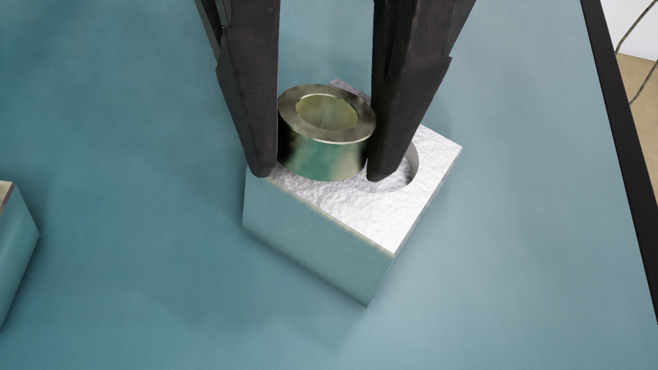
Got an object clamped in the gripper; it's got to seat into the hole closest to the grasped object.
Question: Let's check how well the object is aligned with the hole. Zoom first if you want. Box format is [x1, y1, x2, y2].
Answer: [110, 10, 470, 370]
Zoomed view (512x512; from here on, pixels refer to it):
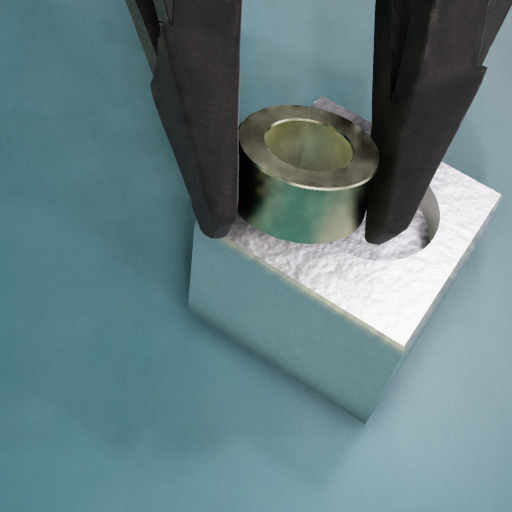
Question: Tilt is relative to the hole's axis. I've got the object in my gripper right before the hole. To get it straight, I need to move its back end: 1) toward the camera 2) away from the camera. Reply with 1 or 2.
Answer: 1
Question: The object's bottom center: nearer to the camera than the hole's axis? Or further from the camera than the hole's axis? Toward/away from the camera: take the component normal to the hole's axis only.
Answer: Nearer
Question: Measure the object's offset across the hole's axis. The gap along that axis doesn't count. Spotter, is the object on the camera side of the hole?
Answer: Yes
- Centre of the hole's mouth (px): (371, 203)
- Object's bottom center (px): (297, 198)
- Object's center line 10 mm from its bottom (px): (307, 153)
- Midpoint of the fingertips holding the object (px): (305, 207)
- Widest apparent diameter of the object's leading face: 139 px
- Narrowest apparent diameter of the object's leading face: 83 px
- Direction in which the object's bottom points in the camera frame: [-0.19, 0.74, 0.64]
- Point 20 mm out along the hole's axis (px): (397, 129)
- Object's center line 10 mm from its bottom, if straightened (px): (305, 161)
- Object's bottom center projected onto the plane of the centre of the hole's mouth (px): (292, 218)
